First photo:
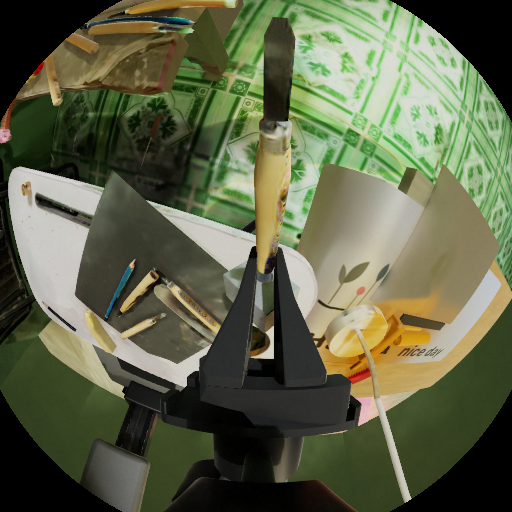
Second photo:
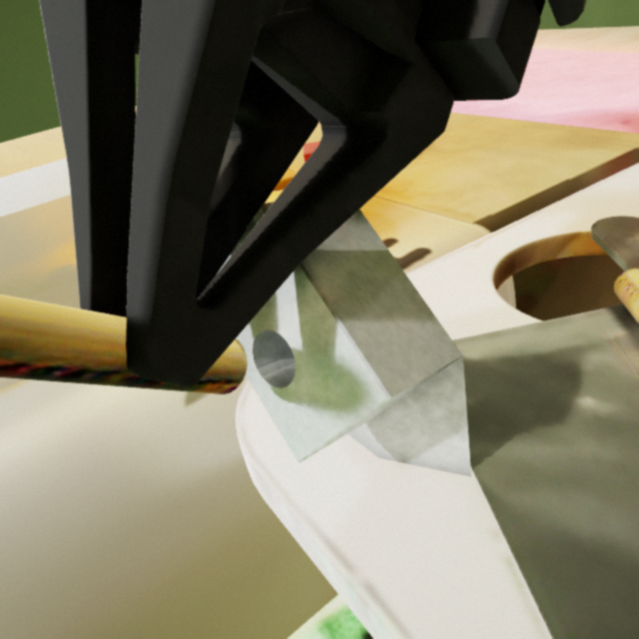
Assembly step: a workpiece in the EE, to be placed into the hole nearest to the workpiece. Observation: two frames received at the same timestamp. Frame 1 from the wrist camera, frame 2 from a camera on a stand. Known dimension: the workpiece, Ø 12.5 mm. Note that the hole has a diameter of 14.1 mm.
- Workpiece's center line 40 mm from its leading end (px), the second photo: (55, 343)
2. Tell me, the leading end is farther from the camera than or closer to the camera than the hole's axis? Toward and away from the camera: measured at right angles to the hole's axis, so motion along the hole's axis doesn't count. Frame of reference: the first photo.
Closer
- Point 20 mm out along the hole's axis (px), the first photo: (265, 257)
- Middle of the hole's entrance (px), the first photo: (264, 275)
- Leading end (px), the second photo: (228, 365)
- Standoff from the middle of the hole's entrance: 13.4 mm
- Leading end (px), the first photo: (265, 266)
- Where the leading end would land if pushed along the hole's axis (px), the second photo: (272, 348)
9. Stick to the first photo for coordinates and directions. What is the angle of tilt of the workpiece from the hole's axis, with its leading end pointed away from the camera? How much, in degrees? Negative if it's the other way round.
23.9
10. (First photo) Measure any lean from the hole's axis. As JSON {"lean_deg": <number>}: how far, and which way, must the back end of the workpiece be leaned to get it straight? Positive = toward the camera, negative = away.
{"lean_deg": -23.9}
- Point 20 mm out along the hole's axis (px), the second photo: (205, 387)
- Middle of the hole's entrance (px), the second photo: (273, 359)
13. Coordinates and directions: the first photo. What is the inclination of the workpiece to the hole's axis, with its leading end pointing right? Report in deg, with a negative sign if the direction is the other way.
0.0
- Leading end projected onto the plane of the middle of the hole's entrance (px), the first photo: (264, 278)
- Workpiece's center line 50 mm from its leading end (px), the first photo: (268, 232)
